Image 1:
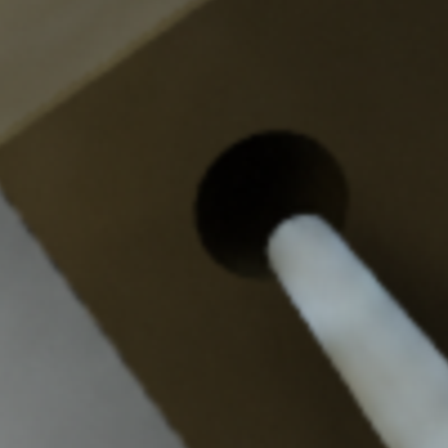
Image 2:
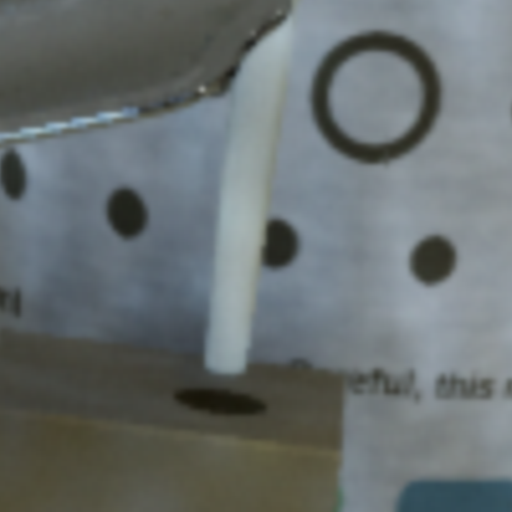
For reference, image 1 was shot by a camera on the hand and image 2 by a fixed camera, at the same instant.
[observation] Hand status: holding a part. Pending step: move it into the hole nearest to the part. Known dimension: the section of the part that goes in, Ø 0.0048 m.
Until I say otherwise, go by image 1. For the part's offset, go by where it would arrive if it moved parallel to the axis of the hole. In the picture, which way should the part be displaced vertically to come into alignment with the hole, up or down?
Up
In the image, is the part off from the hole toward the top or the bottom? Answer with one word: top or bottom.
bottom
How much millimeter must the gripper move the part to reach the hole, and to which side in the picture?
0.8 mm to the left
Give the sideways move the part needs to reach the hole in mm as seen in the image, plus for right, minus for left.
-0.8 mm
